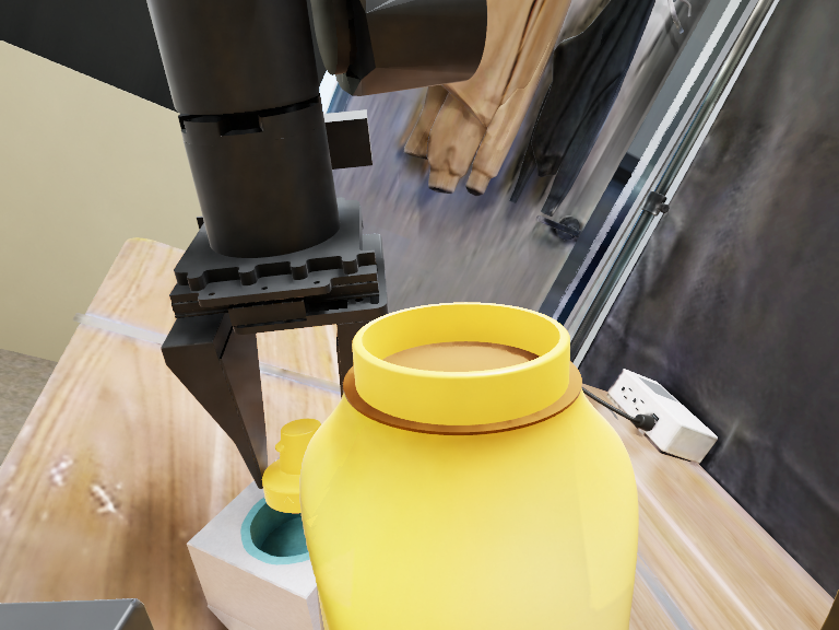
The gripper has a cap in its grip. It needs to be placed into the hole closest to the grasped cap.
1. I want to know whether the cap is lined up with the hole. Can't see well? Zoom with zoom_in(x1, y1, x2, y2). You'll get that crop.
zoom_in(210, 390, 440, 620)
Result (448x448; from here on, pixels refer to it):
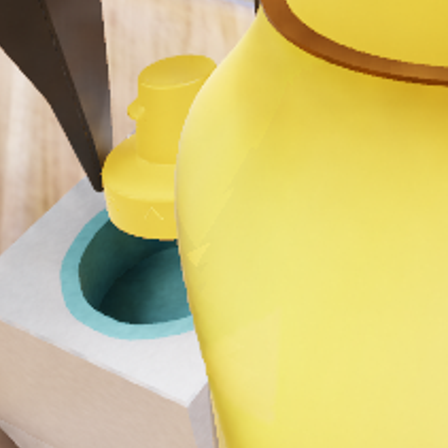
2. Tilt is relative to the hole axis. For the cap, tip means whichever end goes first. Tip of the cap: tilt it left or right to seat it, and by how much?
Right by 3°
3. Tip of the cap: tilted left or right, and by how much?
Left by 3°
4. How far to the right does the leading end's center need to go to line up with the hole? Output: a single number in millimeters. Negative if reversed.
-9.6
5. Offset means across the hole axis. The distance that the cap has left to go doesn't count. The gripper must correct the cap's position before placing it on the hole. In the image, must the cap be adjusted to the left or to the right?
To the left
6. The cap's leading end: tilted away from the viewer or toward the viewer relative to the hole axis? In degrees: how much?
Toward, 13°
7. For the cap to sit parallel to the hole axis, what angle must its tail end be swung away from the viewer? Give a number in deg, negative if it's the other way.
-13
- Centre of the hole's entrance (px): (167, 253)
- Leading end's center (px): (195, 191)
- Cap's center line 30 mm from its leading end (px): (177, 72)
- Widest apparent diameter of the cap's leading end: 177 px
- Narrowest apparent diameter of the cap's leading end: 84 px
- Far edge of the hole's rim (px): (155, 195)
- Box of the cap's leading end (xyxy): [108, 148, 281, 239]
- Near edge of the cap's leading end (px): (208, 234)
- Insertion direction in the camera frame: [0.08, 0.89, 0.46]
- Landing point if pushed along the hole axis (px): (208, 250)
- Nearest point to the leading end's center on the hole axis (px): (153, 194)
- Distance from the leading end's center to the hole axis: 10.0 mm
